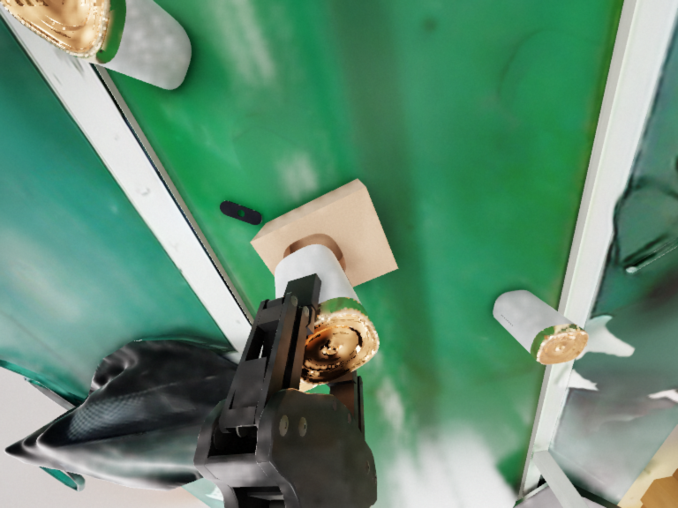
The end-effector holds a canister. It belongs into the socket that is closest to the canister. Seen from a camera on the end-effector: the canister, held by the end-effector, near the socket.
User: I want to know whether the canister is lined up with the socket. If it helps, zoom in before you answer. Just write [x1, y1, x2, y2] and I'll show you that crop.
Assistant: [180, 190, 400, 410]
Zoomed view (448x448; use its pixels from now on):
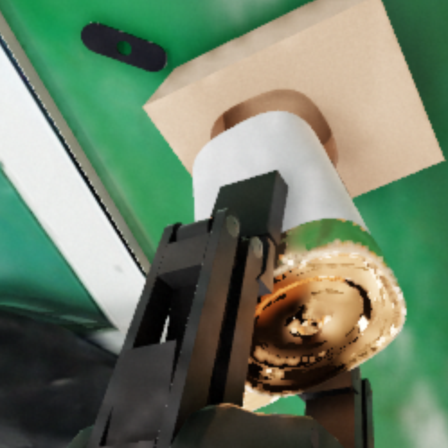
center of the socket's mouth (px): (275, 148)
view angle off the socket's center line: 28°
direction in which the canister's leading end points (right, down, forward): [-0.27, -0.47, 0.84]
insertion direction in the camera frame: [-0.05, -0.43, 0.90]
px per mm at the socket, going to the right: 2.3
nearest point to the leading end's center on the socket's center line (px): (272, 177)
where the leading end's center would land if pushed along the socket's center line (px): (268, 142)
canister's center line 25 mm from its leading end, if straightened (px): (259, 207)
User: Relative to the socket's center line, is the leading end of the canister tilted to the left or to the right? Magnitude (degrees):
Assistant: left, 14°
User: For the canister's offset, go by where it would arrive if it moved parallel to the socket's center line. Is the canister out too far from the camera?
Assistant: No
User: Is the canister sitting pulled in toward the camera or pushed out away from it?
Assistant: Pulled in toward the camera, 2.6 mm.
